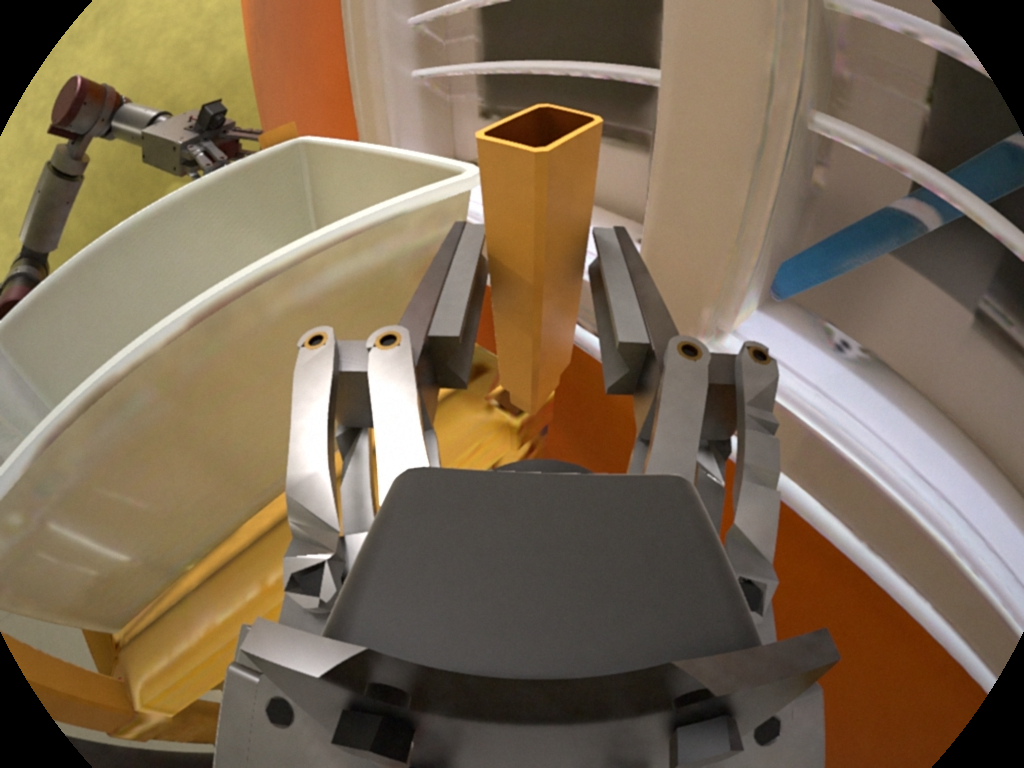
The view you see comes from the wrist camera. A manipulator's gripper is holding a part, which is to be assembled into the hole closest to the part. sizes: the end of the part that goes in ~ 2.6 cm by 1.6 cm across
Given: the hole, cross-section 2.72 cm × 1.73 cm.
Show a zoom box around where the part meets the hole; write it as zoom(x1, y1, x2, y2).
zoom(310, 150, 630, 470)
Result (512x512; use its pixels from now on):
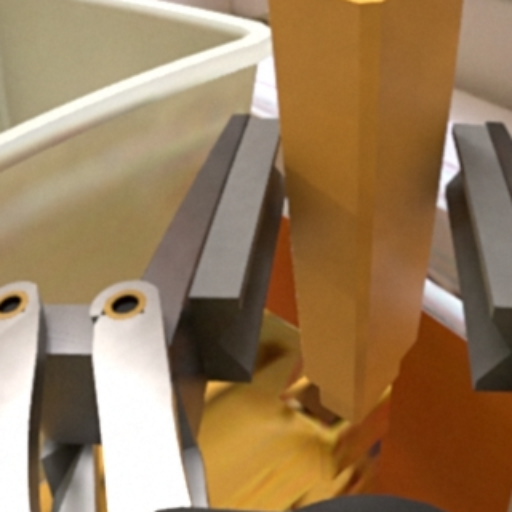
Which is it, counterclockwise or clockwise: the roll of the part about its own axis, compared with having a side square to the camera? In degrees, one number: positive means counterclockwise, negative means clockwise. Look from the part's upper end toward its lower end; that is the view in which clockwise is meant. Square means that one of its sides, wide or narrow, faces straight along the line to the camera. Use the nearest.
-33
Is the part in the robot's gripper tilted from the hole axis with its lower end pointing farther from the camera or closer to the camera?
Farther
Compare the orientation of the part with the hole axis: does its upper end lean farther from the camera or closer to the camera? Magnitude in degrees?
Closer, 13°
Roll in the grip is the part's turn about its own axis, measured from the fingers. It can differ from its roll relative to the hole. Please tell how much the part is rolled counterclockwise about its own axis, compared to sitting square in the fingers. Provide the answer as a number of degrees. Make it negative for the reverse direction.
-33
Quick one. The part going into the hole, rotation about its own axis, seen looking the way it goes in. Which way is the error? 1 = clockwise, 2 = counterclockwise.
2
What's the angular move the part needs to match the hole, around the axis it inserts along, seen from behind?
7 degrees clockwise
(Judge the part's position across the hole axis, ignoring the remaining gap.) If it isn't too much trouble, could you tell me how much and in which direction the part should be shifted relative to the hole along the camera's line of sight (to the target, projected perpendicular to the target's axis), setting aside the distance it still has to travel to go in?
7.9 mm away from the camera
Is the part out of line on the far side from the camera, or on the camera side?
On the camera side, 7.9 mm.
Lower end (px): (359, 386)
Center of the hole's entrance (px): (334, 387)
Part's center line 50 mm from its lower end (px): (363, 292)
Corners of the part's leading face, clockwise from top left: (362, 348), (401, 371), (357, 427), (317, 402)
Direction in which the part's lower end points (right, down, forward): [0.03, 0.52, 0.85]
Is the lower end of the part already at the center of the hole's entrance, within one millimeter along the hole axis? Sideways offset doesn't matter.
No
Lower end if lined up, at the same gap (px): (334, 369)
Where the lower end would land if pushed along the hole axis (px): (359, 404)
